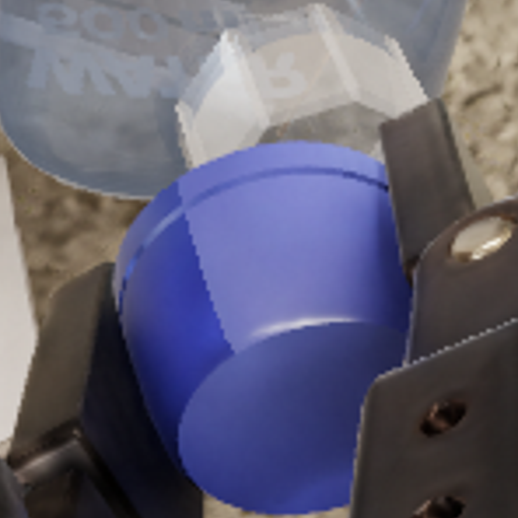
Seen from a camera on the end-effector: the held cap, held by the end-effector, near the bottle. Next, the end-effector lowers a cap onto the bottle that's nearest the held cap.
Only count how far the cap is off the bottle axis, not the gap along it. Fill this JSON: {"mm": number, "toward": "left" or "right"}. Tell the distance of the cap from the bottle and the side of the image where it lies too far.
{"mm": 7.7, "toward": "left"}
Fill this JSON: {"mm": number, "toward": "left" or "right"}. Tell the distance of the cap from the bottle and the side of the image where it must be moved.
{"mm": 7.7, "toward": "right"}
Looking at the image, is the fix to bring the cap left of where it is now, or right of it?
The fix is to bring it right.
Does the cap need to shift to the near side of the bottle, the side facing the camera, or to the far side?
near
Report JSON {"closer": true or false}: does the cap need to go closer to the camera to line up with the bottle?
{"closer": true}
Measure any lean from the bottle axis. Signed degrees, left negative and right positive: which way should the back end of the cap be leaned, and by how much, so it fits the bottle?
+2°
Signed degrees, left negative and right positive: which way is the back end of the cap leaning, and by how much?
-2°
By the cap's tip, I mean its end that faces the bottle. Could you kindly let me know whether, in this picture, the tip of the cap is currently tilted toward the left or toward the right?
The tip is tilted toward the right.
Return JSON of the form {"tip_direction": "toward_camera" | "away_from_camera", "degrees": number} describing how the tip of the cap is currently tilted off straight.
{"tip_direction": "toward_camera", "degrees": 4}
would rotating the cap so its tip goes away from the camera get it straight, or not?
yes
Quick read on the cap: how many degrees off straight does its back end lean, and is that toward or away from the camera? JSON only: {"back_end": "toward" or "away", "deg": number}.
{"back_end": "away", "deg": 4}
